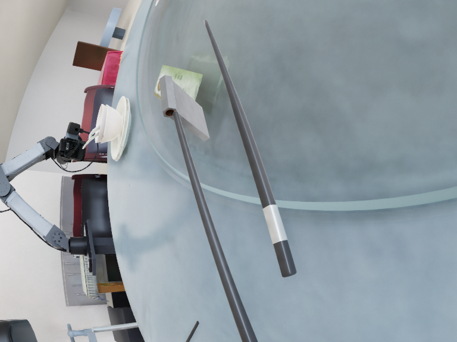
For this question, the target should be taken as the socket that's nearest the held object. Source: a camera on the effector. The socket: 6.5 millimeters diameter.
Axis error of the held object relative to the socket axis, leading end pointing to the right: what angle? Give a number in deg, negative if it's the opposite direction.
-5
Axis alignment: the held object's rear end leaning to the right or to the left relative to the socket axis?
Right
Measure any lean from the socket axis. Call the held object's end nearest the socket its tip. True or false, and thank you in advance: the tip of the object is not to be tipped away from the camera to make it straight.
True
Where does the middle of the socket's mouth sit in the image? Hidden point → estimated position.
[170, 112]
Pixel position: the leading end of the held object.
[175, 112]
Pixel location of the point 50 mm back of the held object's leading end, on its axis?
[191, 170]
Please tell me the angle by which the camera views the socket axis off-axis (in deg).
48°
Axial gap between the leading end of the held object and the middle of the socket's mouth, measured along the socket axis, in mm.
1 mm
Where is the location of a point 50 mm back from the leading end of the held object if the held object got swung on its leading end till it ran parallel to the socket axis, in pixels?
[185, 172]
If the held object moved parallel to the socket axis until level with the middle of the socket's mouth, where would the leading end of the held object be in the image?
[175, 111]
